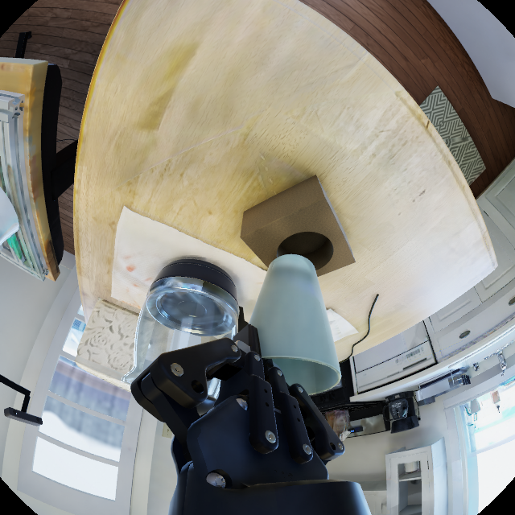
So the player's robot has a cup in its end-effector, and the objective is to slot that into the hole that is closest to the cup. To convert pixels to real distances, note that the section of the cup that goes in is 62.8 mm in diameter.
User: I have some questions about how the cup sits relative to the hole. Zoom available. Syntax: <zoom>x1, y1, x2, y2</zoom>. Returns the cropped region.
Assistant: <zoom>110, 180, 380, 450</zoom>
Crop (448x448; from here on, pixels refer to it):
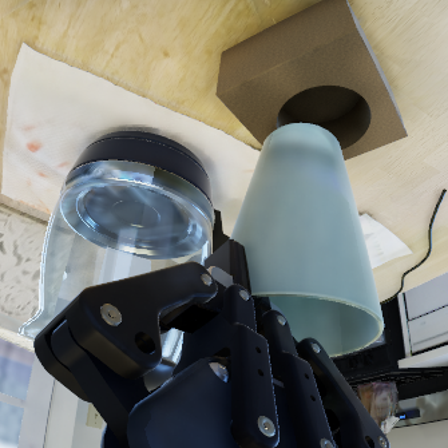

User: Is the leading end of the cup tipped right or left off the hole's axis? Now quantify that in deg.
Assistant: Right, 4°

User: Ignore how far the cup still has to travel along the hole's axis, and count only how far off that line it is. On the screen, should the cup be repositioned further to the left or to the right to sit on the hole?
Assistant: It should be repositioned further to the right.

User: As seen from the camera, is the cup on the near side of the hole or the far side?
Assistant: far

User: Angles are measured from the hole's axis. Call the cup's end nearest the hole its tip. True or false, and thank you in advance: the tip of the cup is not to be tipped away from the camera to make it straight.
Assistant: True
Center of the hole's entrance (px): (324, 122)
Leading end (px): (301, 153)
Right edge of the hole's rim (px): (371, 116)
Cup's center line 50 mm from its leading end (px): (299, 210)
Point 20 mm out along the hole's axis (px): (327, 143)
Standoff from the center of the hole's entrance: 18 mm
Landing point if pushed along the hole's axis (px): (299, 133)
